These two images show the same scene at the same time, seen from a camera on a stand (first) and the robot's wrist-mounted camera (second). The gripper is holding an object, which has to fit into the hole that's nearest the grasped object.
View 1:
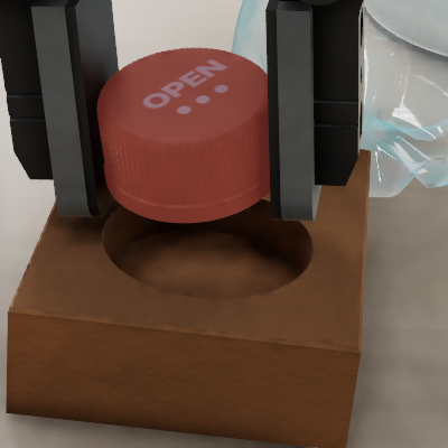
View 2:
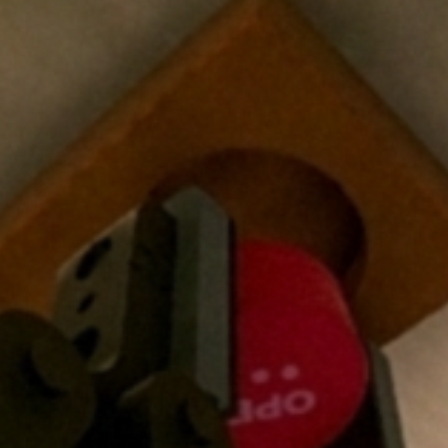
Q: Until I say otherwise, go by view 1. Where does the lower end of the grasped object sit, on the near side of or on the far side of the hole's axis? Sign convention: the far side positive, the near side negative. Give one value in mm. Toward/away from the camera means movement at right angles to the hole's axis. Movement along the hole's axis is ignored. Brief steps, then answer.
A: View 1: leading end at (194, 167), hole at (208, 239)
View 2: leading end at (244, 329), hole at (248, 254)
Let g be the gap along the axis, d the offset away from view 1's camera, and s the offset to the right in view 1
s ≈ -3.4 mm
In view 1 it looks 11.7 mm out along the axis: 0.85 g + 0.53 d = 11.7
In view 2 it looks 0.2 mm across the axis (right is positive): -0.62 d - 0.78 s = 0.2
Solving: g = 11.3 mm, d = 4.0 mm
Final answer: +4.0
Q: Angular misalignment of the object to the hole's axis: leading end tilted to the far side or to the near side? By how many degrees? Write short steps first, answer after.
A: If it were straight, the object would be seen about 61° from end-on
It's seen about 52° from end-on
Its tail end leans 61 - 52 = 9° to the near side, so its leading end points to the far side
Final answer: far side, 9°
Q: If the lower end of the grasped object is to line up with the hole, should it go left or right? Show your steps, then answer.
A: Leading end at (194, 167), hole at (208, 239)
Gap along the axis ≈ 11.3 mm
Pushed straight in, it lands at (189, 225)
Its miss has a component of 20.4 px left
Scale that way ≈ 6.04 px/mm
Offset = 20.4 / 6.04 = 3.4 mm
Final answer: right
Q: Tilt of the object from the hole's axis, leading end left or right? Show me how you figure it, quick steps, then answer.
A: Leading end at (194, 167)
10 mm back along its center line: (188, 118)
If it were straight, that would be at (199, 113)
The difference has a component of 9.9 px left
At about 6.3 px/mm, that's 9.9 / 6.3 = 1.6 mm
Its tail end leans asin(1.6 / 10) = 9° that way, so its leading end points right
Final answer: right
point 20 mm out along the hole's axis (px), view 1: (218, 133)
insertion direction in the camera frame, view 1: [-0.15, 0.87, 0.47]
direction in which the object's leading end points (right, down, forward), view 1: [-0.01, 0.78, 0.62]
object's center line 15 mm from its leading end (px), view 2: (264, 396)
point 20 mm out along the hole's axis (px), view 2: (242, 336)
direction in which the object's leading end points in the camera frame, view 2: [-0.19, -0.51, 0.84]
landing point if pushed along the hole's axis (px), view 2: (247, 284)
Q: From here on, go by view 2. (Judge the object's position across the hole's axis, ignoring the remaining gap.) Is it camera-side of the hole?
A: No.
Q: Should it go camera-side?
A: Yes.
